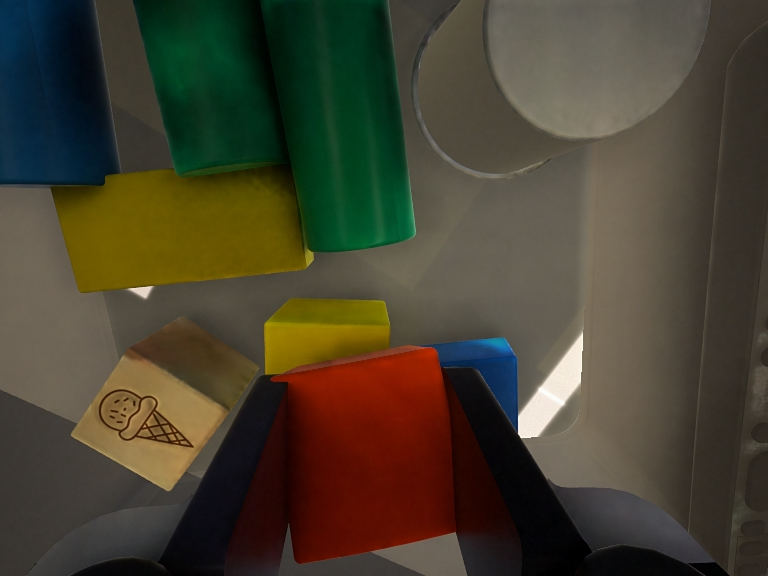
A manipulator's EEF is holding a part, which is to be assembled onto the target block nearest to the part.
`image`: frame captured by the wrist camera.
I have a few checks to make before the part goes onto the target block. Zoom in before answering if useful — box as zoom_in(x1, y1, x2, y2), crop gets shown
zoom_in(230, 226, 580, 576)
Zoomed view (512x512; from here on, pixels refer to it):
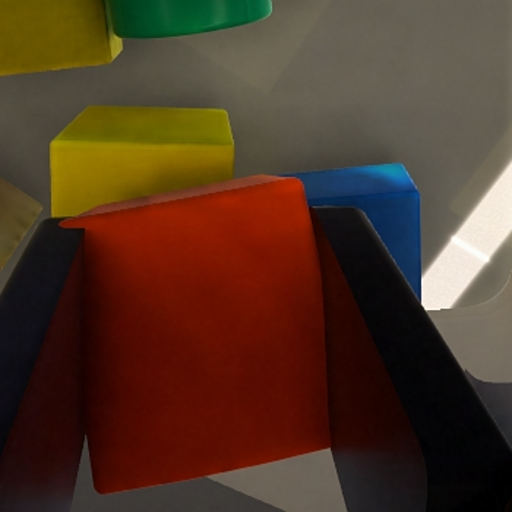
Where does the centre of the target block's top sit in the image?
(141, 228)
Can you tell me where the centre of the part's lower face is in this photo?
(197, 283)
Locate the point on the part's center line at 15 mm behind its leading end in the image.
(195, 303)
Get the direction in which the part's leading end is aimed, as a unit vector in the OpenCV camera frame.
[-0.03, 0.15, 0.99]
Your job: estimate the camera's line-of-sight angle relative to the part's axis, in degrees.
10°
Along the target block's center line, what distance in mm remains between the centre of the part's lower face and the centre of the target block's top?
7 mm
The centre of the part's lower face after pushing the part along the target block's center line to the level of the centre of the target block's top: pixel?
(197, 260)
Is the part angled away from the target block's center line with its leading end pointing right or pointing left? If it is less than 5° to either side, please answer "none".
none
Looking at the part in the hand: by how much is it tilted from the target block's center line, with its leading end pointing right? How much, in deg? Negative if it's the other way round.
3
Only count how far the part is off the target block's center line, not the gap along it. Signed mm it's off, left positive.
-10 mm
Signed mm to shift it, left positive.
10 mm
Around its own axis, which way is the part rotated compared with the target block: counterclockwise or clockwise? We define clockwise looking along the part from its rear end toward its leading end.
counterclockwise
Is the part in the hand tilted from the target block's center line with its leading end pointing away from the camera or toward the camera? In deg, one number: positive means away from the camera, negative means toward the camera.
21
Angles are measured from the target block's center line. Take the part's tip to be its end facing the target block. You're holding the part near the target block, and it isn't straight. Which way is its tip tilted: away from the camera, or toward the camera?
away
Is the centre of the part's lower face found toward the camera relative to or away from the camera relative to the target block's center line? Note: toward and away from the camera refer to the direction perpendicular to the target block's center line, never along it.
away
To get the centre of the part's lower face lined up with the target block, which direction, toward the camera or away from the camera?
toward
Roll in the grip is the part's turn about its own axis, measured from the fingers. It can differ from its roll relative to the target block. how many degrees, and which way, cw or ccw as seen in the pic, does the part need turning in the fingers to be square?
10° cw
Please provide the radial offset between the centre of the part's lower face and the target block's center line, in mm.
11 mm
